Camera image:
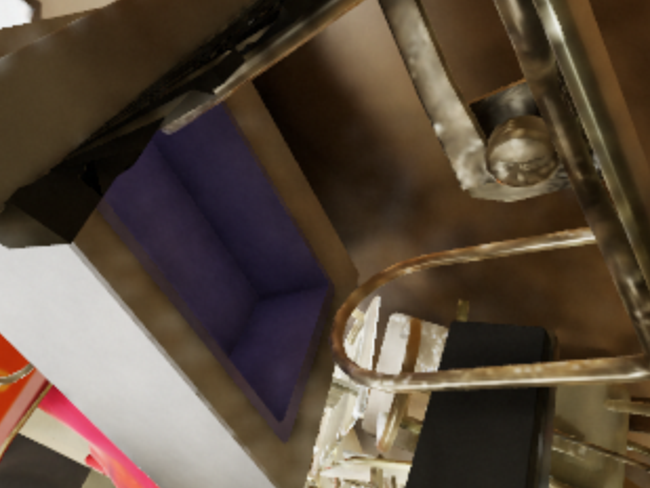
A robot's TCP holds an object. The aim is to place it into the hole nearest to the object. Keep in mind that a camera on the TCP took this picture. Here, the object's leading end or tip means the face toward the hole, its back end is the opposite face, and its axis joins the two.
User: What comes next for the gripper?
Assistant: Swing the object's back end 12° to the far side, pivoting on its leading end. Shift the object 11 mm to the near side. Then slide it straight in.
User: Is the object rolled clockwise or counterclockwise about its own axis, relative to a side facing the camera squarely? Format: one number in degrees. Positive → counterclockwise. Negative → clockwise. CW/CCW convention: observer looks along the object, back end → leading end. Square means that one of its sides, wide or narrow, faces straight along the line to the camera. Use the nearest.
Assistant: 25
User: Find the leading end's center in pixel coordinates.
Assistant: [269, 224]
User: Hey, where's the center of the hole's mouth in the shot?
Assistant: [236, 233]
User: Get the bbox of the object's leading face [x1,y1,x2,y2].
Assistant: [167, 96, 347, 341]
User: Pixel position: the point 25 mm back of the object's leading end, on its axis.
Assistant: [343, 201]
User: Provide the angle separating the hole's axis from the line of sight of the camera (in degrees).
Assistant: 52
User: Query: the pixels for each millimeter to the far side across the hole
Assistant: 2.4
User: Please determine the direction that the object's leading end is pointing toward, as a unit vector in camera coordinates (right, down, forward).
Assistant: [-0.68, 0.24, 0.69]
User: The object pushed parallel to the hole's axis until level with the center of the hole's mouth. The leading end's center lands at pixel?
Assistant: [259, 228]
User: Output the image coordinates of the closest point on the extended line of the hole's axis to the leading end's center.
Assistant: [246, 230]
